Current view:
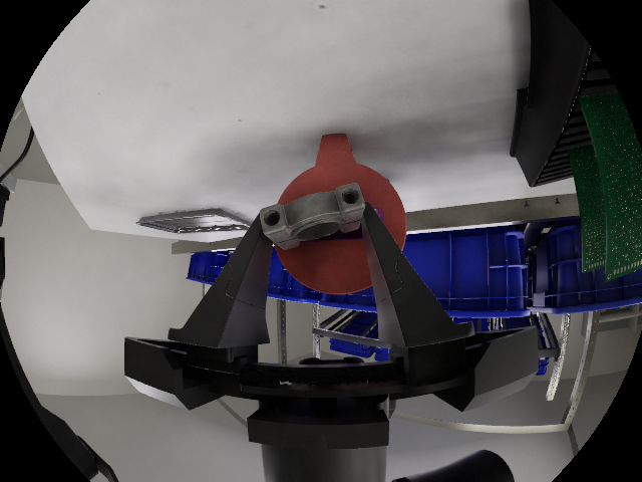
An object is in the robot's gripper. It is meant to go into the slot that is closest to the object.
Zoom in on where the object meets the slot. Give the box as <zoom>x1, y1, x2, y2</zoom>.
<zoom>170, 120, 390, 340</zoom>
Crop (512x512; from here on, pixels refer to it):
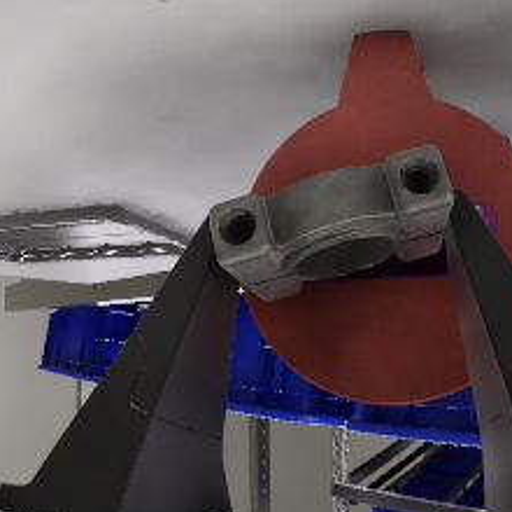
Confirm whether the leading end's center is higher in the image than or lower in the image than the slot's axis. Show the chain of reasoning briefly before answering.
Leading end at x=345, y=255, slot at x=389, y=241
Gap along the axis ≈ 2.4 mm
Pushed straight in, it lands at x=346, y=256
Its miss has a component of 13.9 px down in the image
Scale that way ≈ 3.73 px/mm
Offset = 13.9 / 3.73 = 3.7 mm
So: lower
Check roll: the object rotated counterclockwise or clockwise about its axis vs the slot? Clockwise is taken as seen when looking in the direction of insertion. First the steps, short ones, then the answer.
Across its leading end, its midline runs from x=258, y=279 to x=431, y=230
Matched to the slot, that would run from x=256, y=257 to x=436, y=253
So it's rolled about 15° counterclockwise
So: counterclockwise
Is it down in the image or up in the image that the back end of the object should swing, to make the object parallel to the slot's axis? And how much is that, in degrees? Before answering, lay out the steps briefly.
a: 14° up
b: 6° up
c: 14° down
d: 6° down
Leading end at x=345, y=255
30 mm back along its center line: x=332, y=216
If it were straight, that would be at x=317, y=231
The difference has a component of 15.1 px up in the image
At about 4.71 px/mm, that's 15.1 / 4.71 = 3.2 mm
Its back end leans asin(3.2 / 30) = 6° that way, so its leading end points down in the image
So: d
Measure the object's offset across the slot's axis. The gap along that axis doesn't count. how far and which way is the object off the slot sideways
11.4 mm left
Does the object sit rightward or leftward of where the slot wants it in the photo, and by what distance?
Leftward, 11.4 mm
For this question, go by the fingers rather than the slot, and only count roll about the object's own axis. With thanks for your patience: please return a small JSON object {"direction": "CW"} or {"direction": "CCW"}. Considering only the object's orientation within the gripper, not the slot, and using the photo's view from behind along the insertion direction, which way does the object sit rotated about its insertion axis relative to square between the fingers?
{"direction": "CCW"}
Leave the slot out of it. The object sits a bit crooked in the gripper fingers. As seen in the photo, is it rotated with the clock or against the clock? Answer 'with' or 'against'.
against
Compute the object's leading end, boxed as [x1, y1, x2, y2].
[253, 207, 439, 303]
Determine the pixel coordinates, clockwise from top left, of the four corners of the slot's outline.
x=293, y=212, x=486, y=202, x=490, y=272, x=293, y=280
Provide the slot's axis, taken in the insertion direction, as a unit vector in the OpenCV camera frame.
[0.18, 0.12, 0.98]
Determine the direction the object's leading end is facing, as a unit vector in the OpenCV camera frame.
[0.08, 0.22, 0.97]
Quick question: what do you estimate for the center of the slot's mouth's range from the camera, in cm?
14.1 cm
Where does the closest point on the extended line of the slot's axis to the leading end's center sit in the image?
x=388, y=239
